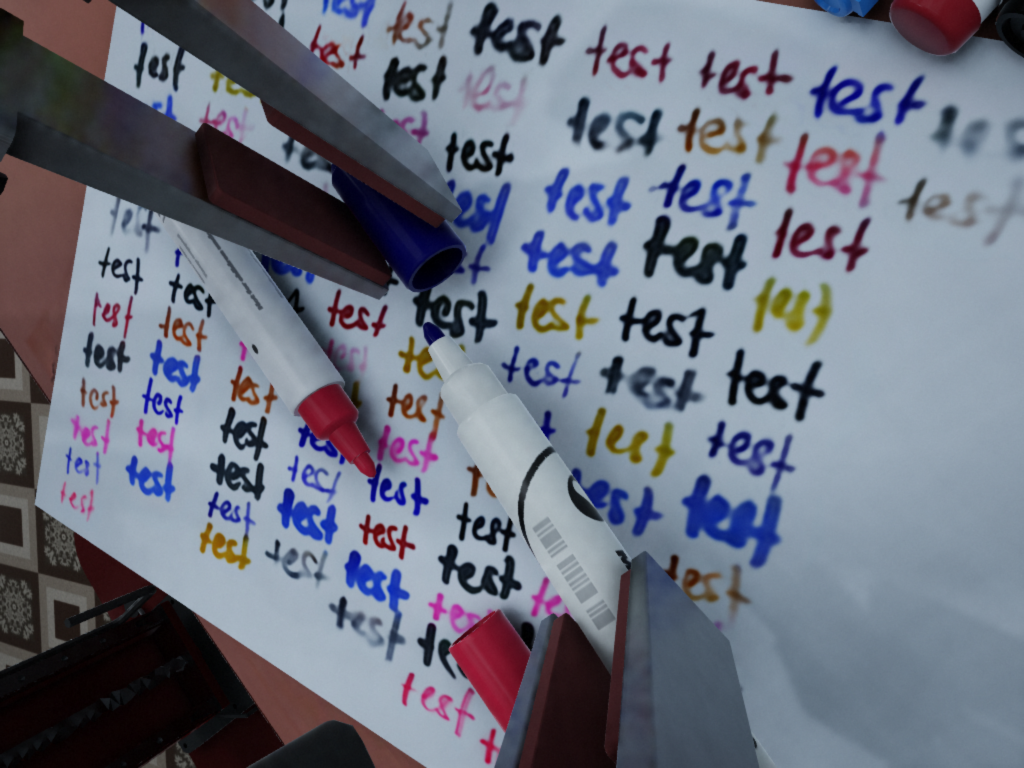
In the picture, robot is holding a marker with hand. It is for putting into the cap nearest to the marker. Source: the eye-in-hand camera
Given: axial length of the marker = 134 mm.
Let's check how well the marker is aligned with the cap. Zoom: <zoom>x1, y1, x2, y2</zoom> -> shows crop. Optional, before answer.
<zoom>310, 180, 550, 420</zoom>
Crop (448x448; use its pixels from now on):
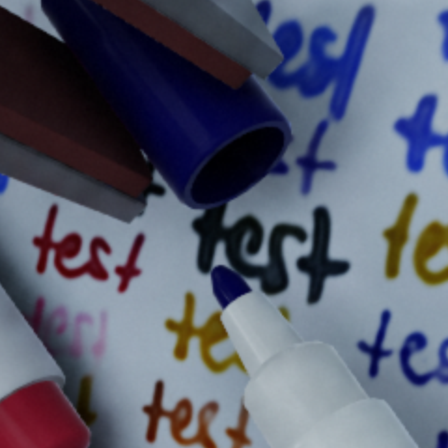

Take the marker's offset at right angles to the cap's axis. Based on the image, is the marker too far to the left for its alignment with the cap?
Yes

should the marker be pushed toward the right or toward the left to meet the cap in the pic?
toward the right

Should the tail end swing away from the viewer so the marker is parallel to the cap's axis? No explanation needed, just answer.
yes

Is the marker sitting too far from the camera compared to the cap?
Yes

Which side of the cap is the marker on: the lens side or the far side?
the far side

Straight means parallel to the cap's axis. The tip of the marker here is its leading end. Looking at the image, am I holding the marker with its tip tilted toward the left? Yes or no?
No

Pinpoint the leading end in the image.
(214, 265)

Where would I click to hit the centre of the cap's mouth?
(238, 166)

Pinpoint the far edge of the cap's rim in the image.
(250, 185)

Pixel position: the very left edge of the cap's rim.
(192, 200)

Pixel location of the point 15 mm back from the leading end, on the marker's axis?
(277, 359)

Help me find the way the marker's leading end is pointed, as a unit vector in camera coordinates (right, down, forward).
[-0.54, -0.78, 0.30]

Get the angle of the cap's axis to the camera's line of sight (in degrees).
66

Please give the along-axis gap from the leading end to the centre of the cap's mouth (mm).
6

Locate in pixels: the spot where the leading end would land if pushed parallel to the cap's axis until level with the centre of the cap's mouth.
(187, 229)

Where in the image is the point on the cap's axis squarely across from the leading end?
(266, 203)
